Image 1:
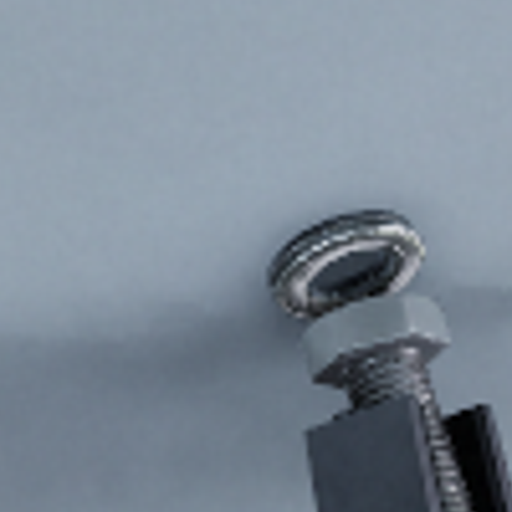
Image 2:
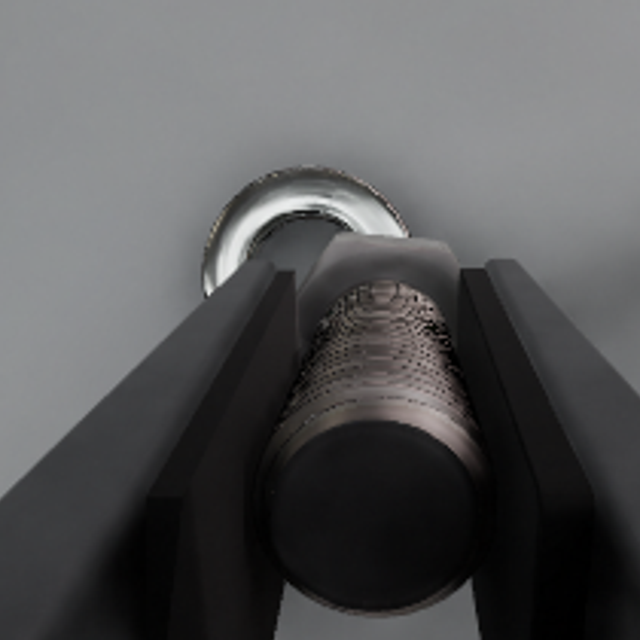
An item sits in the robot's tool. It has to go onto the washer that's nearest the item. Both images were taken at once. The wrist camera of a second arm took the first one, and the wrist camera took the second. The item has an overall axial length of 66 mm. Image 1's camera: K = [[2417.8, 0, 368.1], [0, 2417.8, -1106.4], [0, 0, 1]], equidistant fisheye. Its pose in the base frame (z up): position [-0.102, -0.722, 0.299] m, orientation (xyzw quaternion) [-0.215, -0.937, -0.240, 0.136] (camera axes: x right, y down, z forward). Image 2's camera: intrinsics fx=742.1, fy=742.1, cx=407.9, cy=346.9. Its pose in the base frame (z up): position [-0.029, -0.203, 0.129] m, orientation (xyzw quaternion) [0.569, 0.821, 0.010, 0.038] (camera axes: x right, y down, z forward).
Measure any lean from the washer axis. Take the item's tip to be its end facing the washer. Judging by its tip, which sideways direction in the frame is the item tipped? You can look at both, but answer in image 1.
Right

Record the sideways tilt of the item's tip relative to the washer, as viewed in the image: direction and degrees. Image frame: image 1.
Right, 7°

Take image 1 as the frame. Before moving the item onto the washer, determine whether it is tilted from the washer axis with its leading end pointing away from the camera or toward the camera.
toward

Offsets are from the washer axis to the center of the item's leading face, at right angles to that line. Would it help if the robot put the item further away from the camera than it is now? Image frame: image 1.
No

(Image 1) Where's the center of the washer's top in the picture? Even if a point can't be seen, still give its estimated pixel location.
(351, 276)

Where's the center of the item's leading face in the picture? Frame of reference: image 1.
(367, 319)

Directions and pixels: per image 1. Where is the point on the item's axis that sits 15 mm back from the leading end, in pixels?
(384, 374)

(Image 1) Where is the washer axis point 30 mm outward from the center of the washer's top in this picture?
(400, 377)

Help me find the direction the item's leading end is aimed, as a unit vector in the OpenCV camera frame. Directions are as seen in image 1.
[-0.27, -0.56, 0.79]

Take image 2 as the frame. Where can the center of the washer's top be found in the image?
(308, 276)

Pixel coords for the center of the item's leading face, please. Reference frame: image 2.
(384, 328)

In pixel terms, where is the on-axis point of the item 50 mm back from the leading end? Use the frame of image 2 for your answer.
(379, 441)

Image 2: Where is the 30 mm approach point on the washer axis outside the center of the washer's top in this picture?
(263, 267)

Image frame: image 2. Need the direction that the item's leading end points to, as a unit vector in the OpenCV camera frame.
[-0.02, -0.24, 0.97]

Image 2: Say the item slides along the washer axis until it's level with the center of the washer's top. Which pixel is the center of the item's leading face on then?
(386, 327)

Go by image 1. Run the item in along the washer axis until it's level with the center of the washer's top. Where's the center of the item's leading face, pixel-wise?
(361, 306)

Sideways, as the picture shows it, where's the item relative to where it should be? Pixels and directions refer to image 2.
Too far right

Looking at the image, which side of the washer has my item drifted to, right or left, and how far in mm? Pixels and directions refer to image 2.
Right, 13.0 mm
